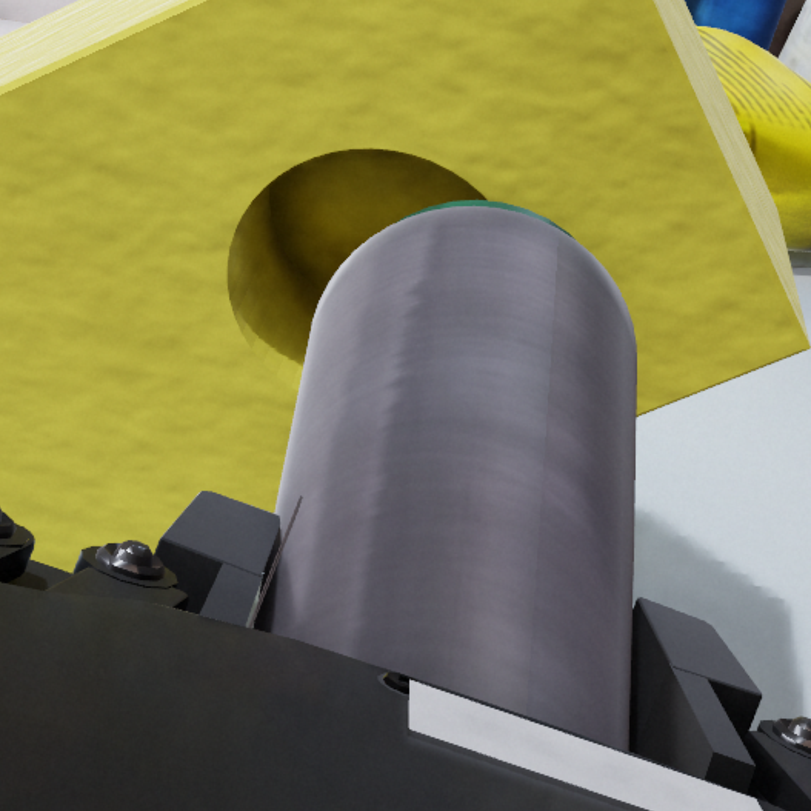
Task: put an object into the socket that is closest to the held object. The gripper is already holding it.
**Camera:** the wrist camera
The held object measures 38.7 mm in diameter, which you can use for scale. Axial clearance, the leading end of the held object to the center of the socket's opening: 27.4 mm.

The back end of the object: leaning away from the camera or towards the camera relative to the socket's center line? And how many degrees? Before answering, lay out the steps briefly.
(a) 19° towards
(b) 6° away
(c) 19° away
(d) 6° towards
If it were straight, the object would be seen about 28° from end-on
It's seen about 22° from end-on
Its back end leans 28 - 22 = 6° towards the camera, so its leading end points away from the camera
So: d
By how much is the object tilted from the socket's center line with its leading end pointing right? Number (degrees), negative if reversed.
-1
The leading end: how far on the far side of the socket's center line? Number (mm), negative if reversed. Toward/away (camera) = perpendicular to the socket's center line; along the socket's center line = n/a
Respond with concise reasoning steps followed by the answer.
Leading end at [476, 332], socket at [376, 287]
Gap along the axis ≈ 27.4 mm
Pushed straight in, it lands at [492, 241]
Its miss has a component of 70.5 px towards the camera
Scale that way ≈ 6.43 px/mm
Offset = 70.5 / 6.43 = 11.0 mm
So: -11.0
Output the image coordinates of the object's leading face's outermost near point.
[509, 203]
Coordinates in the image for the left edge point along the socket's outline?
[228, 252]
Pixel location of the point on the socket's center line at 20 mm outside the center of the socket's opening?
[355, 354]
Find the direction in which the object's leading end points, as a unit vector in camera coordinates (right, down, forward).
[-0.05, -0.32, 0.94]
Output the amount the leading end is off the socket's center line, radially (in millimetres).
17.9 mm
